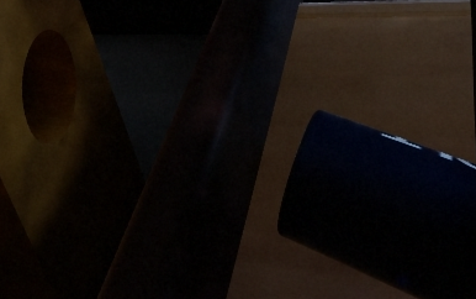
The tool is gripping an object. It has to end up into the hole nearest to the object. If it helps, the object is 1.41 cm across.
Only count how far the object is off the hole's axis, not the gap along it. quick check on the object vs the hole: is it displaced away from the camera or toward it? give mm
away from the camera, 2.6 mm
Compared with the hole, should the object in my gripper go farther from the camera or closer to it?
It should go closer to the camera.
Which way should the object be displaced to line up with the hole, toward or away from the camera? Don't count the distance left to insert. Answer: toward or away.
toward
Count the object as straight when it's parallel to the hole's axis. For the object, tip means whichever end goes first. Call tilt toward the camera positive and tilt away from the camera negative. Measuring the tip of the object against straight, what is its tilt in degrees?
+5.2°
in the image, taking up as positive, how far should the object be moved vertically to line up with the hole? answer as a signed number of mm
+7.2 mm
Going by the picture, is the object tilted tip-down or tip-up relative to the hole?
tip-up
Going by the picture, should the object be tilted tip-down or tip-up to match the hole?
tip-down
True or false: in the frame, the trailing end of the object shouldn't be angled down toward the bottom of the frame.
True
